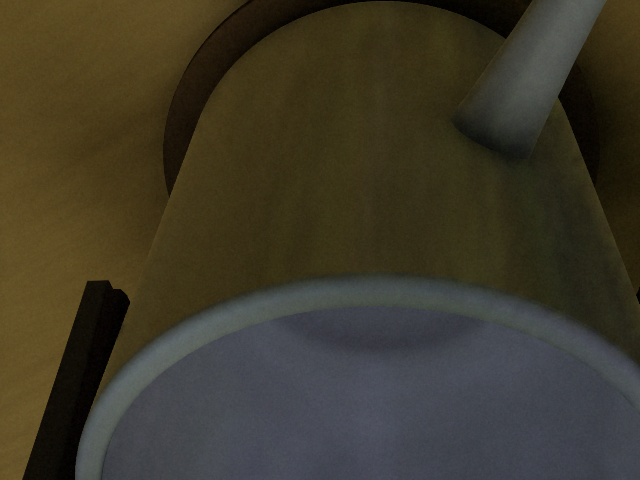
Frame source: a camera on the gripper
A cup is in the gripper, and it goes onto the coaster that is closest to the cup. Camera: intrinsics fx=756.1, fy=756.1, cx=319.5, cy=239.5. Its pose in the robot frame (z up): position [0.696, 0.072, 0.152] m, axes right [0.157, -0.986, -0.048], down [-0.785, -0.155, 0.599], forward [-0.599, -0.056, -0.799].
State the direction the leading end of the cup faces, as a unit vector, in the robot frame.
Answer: [-0.10, -0.04, -0.99]

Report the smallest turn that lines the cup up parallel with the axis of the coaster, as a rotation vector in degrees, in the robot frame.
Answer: [2, -6, 0]

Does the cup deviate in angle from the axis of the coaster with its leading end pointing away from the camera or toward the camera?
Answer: Away

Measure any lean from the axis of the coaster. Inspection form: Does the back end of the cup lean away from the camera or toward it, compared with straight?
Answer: The back end leans 6° toward the camera.

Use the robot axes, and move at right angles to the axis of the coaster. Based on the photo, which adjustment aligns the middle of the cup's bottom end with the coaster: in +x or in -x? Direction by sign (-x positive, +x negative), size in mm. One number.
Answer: 0.9

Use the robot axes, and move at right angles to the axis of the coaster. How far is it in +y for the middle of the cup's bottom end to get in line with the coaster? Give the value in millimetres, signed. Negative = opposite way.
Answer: 0.1

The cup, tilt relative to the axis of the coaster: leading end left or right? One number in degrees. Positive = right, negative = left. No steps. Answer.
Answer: 1

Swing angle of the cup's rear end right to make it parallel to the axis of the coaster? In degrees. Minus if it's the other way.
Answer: 1

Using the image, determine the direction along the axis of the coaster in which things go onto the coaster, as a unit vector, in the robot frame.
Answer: [0.00, 0.00, -1.00]

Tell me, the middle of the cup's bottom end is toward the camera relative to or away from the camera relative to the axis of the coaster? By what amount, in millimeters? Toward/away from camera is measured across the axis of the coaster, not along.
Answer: Toward, 0.9 mm

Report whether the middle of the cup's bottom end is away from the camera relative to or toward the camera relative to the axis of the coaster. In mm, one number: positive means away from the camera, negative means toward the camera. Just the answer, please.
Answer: -0.9
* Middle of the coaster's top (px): (377, 182)
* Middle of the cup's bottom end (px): (379, 192)
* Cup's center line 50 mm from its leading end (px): (378, 328)
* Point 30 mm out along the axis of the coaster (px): (379, 263)
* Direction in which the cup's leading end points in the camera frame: [0.07, -0.51, 0.85]
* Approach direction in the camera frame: [0.05, -0.60, 0.80]
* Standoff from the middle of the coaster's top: 5.5 mm
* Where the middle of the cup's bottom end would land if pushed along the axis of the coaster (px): (378, 179)
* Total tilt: 6°
